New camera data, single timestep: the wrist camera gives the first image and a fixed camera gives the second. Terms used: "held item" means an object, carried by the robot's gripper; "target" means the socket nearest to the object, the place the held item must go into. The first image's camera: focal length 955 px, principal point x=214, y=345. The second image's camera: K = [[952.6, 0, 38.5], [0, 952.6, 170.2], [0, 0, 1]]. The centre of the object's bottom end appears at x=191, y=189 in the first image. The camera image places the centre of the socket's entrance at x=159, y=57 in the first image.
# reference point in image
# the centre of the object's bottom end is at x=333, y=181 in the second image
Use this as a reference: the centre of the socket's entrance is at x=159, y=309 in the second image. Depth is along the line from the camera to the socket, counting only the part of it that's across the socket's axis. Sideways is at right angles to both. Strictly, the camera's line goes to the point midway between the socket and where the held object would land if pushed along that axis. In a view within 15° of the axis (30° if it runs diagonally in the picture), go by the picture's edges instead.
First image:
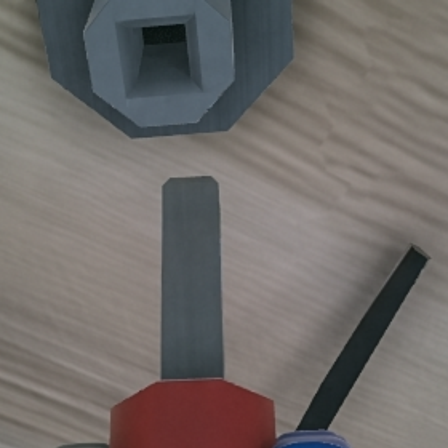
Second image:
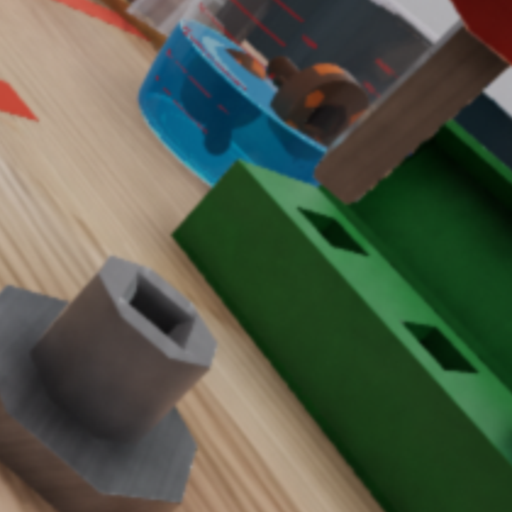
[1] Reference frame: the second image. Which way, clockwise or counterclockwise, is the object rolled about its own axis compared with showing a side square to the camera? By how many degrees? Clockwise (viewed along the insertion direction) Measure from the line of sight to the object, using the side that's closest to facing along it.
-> counterclockwise, 9°
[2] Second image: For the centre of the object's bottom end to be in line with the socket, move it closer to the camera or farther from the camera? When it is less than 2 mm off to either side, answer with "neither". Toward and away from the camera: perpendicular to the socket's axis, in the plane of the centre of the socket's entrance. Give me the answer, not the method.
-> farther
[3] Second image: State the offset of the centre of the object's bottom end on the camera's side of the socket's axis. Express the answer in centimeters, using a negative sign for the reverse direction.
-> 0.49
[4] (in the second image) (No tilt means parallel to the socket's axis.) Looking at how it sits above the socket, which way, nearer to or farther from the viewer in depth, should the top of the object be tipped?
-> Away from the viewer
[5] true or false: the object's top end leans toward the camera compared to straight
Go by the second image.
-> true
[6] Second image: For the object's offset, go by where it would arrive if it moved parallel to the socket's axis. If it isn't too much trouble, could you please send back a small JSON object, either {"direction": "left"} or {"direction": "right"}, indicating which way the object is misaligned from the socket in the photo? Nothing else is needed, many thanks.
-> {"direction": "right"}
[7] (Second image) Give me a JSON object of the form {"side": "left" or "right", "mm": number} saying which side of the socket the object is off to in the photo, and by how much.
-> {"side": "right", "mm": 6.4}
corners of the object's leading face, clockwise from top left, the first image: x=163, y=173, x=216, y=171, x=218, y=204, x=168, y=206
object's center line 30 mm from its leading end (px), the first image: x=194, y=382
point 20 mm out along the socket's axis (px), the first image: x=152, y=105
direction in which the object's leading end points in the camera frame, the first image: [-0.02, -0.87, 0.50]
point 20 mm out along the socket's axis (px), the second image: x=236, y=224
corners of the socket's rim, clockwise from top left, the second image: x=138, y=274, x=192, y=318, x=181, y=346, x=124, y=298
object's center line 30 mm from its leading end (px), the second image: x=481, y=45
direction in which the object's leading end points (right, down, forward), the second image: [-0.40, 0.59, 0.70]
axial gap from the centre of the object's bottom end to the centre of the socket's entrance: 3.65 cm
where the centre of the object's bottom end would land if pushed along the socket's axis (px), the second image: x=180, y=344
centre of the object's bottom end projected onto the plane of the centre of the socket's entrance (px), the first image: x=197, y=88
